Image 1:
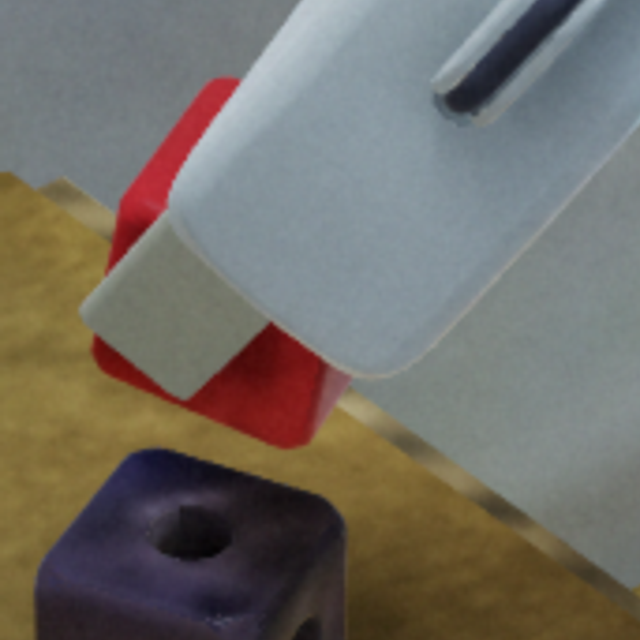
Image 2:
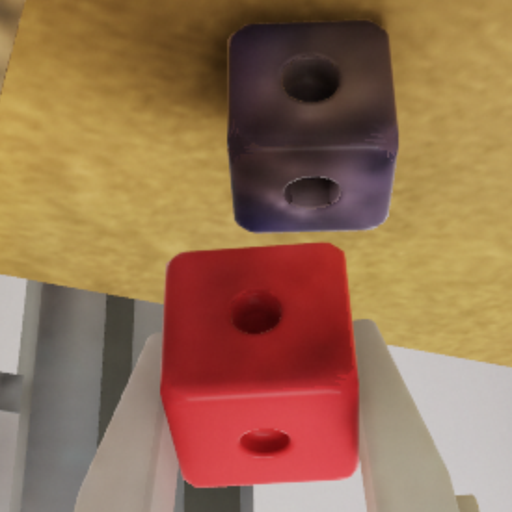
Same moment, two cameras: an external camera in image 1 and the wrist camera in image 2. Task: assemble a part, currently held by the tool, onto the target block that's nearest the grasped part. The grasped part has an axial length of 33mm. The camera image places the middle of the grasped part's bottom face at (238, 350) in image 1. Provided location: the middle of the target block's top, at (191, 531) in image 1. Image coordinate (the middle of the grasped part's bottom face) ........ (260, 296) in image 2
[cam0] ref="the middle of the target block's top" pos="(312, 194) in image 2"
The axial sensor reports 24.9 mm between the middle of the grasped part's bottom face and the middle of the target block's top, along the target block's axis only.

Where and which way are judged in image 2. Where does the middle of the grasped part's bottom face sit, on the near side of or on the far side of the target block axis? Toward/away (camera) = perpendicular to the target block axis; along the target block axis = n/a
near side

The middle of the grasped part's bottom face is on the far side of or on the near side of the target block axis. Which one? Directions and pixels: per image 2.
near side

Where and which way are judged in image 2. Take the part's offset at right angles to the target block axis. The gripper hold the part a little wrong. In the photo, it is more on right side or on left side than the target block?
Left side

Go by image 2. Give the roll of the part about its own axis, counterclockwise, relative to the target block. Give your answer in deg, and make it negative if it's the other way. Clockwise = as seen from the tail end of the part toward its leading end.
2.3

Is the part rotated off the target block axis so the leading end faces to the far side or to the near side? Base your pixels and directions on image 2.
far side

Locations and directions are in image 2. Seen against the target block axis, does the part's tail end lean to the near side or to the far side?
near side
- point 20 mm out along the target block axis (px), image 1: (190, 419)
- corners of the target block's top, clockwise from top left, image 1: (138, 433), (347, 497), (245, 632), (31, 565)
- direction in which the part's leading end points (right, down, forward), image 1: [-0.22, 0.70, 0.68]
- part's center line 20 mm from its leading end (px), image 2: (263, 380)
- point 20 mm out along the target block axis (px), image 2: (316, 277)
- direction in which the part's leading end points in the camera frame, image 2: [0.00, -0.76, 0.65]
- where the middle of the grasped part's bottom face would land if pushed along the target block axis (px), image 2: (258, 191)
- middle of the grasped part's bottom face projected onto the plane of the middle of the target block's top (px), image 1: (238, 489)

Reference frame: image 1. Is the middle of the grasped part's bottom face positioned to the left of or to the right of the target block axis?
right

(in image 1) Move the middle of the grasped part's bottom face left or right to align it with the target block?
left
